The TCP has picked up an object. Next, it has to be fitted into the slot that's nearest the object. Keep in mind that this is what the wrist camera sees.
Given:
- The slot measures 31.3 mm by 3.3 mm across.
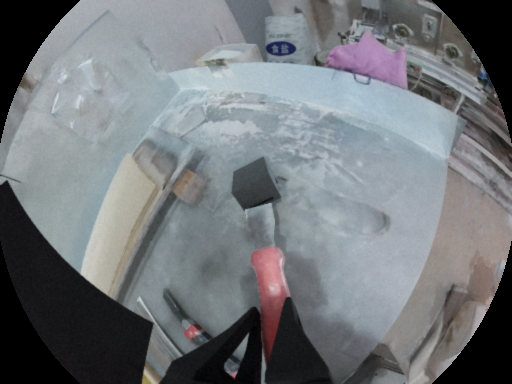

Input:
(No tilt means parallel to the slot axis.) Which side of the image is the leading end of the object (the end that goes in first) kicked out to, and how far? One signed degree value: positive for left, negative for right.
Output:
2.0°
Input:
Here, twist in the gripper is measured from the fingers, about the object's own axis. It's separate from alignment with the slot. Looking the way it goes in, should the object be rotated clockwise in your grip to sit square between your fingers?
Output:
No
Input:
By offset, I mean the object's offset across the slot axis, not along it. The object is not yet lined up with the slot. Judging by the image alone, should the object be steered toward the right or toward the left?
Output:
Toward the right
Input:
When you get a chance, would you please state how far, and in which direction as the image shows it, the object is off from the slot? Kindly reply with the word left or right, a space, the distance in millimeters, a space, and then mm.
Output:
left 4.0 mm
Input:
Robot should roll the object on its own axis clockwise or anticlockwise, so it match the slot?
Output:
anticlockwise
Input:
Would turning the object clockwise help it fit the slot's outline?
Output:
No.
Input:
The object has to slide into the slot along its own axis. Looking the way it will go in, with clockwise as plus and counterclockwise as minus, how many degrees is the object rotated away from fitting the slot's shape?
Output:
+11.4°
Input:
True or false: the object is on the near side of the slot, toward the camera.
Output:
True
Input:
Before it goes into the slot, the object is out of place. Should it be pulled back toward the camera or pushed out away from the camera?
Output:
Pushed out
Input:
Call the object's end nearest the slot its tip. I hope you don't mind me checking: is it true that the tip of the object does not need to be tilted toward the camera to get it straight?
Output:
Yes
